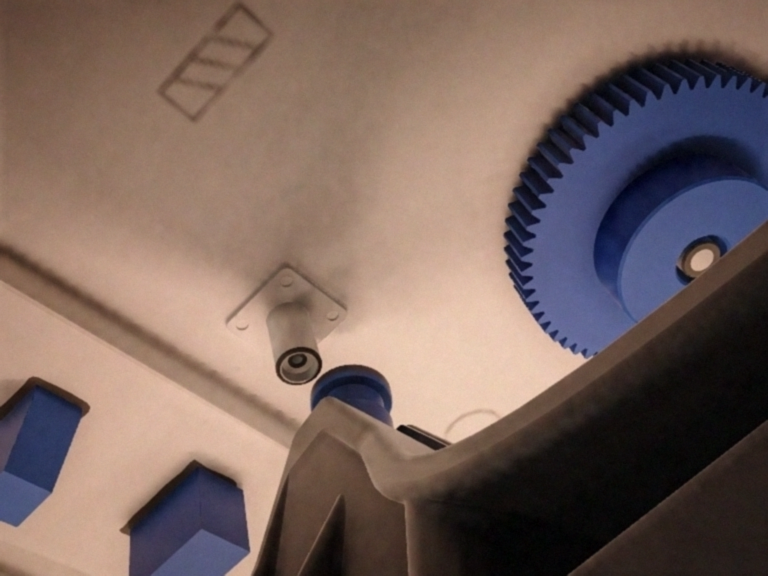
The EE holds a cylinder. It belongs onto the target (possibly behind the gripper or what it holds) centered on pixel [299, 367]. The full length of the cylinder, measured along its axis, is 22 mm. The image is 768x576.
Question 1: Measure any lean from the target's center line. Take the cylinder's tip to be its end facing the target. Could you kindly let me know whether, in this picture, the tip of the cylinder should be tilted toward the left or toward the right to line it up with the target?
The tip should be tilted toward the left.
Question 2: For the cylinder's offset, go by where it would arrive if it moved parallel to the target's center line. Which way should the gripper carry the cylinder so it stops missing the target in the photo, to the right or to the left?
It should carry it to the left.
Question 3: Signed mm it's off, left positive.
-7.5 mm
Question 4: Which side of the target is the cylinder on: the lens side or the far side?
the far side
